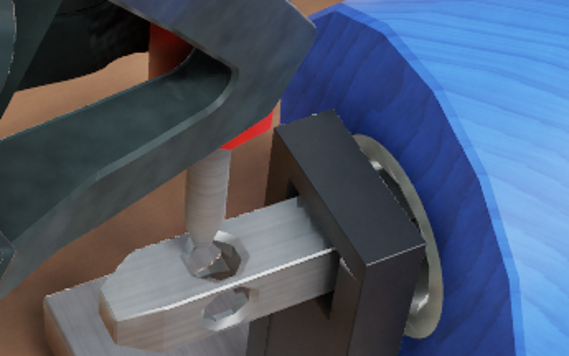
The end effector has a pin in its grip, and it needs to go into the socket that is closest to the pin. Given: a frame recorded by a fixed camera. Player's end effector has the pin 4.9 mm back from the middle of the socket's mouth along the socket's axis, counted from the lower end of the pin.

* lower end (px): [201, 243]
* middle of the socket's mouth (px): [215, 256]
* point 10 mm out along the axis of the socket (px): [219, 211]
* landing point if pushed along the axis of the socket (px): [199, 264]
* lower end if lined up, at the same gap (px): [217, 234]
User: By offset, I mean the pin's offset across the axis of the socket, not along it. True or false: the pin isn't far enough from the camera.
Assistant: True
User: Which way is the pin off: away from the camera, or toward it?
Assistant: toward
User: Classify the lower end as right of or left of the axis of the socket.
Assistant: left
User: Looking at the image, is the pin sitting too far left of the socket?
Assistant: Yes
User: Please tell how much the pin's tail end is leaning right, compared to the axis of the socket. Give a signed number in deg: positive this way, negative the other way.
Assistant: 0
